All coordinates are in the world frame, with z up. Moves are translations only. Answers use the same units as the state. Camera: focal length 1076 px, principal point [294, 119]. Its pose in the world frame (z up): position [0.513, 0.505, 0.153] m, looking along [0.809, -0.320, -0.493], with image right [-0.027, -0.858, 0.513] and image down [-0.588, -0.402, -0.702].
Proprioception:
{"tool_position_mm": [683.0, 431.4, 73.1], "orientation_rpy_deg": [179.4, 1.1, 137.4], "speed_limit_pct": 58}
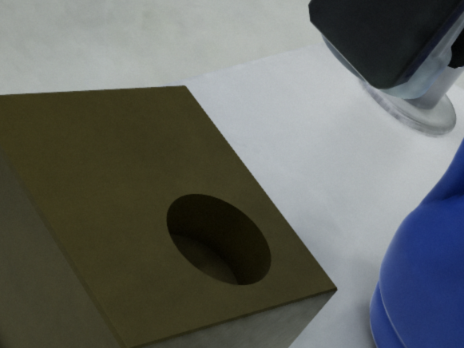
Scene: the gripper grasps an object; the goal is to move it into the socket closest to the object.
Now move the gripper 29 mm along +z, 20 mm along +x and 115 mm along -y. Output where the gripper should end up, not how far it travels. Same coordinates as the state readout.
[703.0, 316.4, 102.1]
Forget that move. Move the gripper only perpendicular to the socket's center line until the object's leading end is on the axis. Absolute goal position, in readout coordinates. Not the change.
[689.0, 431.7, 73.1]
